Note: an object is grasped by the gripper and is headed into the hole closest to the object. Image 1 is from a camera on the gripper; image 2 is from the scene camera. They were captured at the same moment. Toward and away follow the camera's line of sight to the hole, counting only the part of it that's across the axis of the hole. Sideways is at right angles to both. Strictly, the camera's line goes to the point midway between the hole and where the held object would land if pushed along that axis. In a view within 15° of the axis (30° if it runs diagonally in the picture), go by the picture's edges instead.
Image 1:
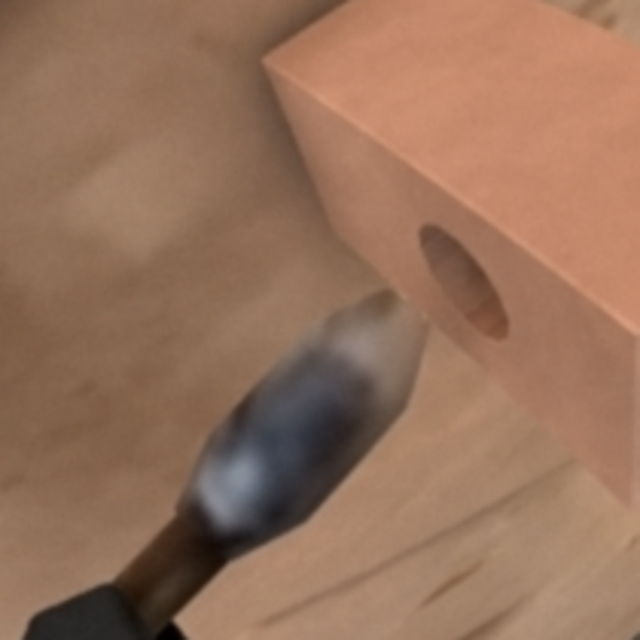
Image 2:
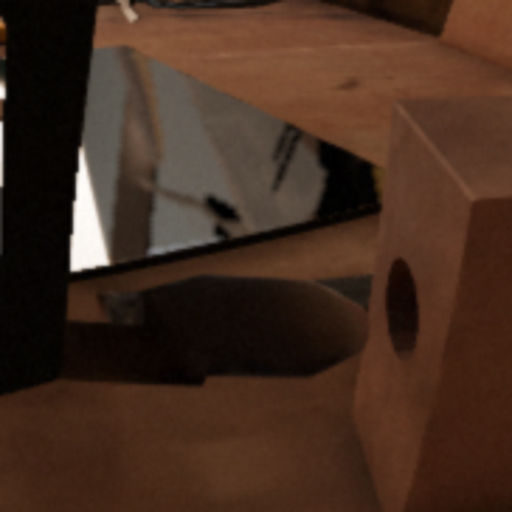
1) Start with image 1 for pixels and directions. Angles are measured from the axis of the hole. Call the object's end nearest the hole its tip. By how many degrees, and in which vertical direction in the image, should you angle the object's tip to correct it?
13° down
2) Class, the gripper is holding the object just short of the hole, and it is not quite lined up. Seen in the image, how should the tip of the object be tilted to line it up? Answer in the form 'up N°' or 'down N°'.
down 13°
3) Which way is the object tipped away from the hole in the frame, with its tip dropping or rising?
rising
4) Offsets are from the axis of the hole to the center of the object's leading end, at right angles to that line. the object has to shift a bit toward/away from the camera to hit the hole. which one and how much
toward, 3 mm
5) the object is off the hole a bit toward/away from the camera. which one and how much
away, 3 mm
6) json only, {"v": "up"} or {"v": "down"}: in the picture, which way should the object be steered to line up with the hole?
{"v": "down"}
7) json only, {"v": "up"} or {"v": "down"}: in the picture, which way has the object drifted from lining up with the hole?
{"v": "up"}
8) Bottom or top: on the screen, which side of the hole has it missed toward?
top
